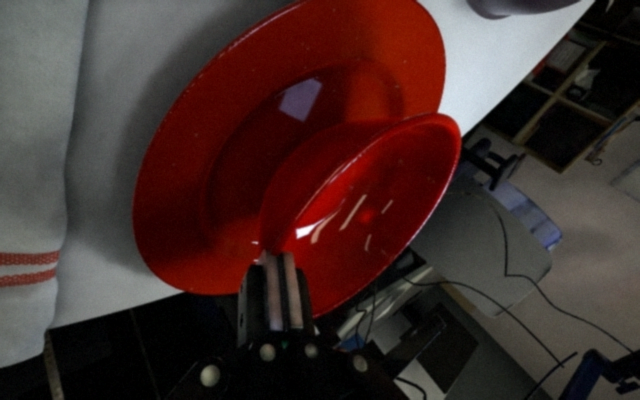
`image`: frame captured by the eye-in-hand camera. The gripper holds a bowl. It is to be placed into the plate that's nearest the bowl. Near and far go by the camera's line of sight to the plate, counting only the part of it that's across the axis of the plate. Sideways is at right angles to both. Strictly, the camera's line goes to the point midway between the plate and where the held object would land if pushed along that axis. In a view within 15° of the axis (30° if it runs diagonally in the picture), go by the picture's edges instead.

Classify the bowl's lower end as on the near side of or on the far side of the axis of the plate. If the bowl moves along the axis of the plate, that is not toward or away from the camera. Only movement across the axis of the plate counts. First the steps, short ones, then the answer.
Leading end at (320, 186), plate at (320, 187)
Gap along the axis ≈ 4.9 mm
Pushed straight in, it lands at (316, 182)
Its miss has a component of 6.6 px to the near side
Scale that way ≈ 0.67 px/mm
Offset = 6.6 / 0.67 = 9.9 mm
Answer: Near side
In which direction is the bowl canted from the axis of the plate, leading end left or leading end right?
Left
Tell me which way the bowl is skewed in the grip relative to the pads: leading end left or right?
Left
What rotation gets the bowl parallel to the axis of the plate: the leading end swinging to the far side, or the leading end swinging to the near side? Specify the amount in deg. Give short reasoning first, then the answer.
If it were straight, the bowl would be seen about 60° from end-on
It's seen about 56° from end-on
Its tail end leans 60 - 56 = 4° to the near side, so its leading end points to the far side
Answer: 4° to the near side
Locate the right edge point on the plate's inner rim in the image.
(439, 78)
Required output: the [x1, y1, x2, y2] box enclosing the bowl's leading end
[262, 125, 368, 236]
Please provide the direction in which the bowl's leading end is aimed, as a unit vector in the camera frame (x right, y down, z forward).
[-0.61, -0.59, 0.53]
